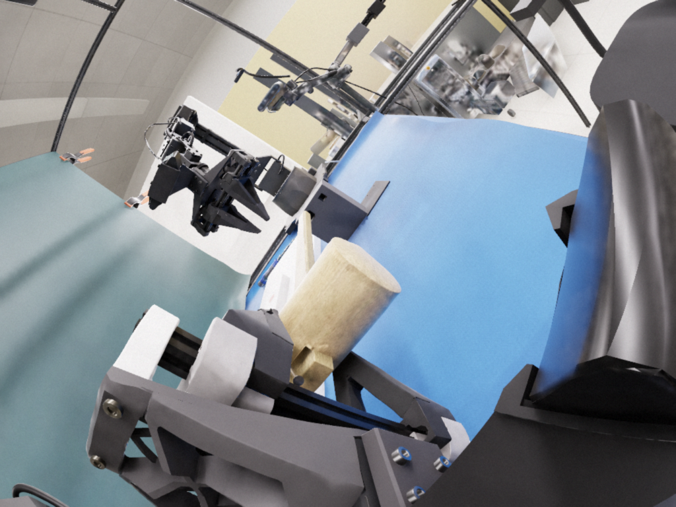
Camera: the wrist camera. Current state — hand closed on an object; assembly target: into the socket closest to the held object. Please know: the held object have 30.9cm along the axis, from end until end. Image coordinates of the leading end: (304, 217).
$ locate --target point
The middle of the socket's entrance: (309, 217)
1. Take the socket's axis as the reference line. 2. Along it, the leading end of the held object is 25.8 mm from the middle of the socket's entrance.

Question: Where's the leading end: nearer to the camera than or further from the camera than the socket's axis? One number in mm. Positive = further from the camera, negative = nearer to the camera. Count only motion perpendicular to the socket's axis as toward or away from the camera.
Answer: -8.8

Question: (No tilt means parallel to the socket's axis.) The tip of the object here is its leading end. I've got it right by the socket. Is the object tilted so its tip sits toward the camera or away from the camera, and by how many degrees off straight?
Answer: Tip away from the camera, 6°

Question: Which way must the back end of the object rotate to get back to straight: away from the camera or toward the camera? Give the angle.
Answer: Away from the camera, 6°

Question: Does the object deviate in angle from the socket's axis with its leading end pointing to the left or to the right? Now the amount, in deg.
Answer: left, 3 degrees

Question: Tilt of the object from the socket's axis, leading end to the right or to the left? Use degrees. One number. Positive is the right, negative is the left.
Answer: -3

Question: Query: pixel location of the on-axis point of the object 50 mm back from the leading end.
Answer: (304, 227)

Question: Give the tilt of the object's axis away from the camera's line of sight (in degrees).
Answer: 15 degrees

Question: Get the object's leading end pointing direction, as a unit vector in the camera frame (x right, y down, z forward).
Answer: [-0.10, -0.36, 0.93]

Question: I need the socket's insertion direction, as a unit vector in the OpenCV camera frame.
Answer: [-0.04, -0.45, 0.89]

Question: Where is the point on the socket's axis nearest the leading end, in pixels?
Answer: (308, 223)

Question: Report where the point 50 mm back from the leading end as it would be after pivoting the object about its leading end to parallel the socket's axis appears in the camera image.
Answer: (302, 231)

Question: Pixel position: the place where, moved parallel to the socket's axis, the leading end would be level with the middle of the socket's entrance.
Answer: (305, 210)
